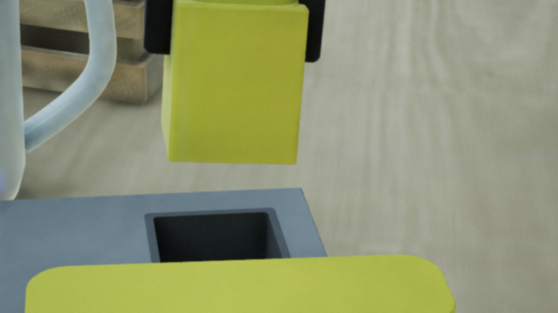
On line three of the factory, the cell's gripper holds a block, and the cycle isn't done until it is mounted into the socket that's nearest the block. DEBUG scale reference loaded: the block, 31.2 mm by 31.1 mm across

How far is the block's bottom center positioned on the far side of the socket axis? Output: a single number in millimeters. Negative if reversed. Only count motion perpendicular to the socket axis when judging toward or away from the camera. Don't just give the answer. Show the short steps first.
Bottom at [226, 142], socket at [217, 243]
Gap along the axis ≈ 36.1 mm
Pushed straight in, it lands at [223, 266]
Its miss has a component of 23.3 px to the near side
Scale that way ≈ 1.92 px/mm
Offset = 23.3 / 1.92 = 12.1 mm
Answer: -12.1

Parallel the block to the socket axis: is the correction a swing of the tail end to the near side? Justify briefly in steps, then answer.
If it were straight, the block would be seen about 64° from end-on
It's seen about 72° from end-on
Its tail end leans 72 - 64 = 8° to the far side, so its bottom points to the near side
Answer: Yes

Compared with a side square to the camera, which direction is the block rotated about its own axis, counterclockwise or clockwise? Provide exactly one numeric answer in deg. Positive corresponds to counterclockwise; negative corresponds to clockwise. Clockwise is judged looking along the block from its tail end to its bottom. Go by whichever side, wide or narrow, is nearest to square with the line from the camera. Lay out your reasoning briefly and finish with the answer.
Across its bottom, its midline runs from [164, 141] to [287, 144]
Square to the camera, that would run from [164, 138] to [288, 147]
So it's rolled about 7° counterclockwise
Answer: 7
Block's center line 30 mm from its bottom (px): [234, 25]
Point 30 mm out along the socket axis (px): [219, 143]
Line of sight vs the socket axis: 60 deg
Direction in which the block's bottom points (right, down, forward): [-0.08, 0.95, 0.32]
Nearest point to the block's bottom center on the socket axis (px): [220, 122]
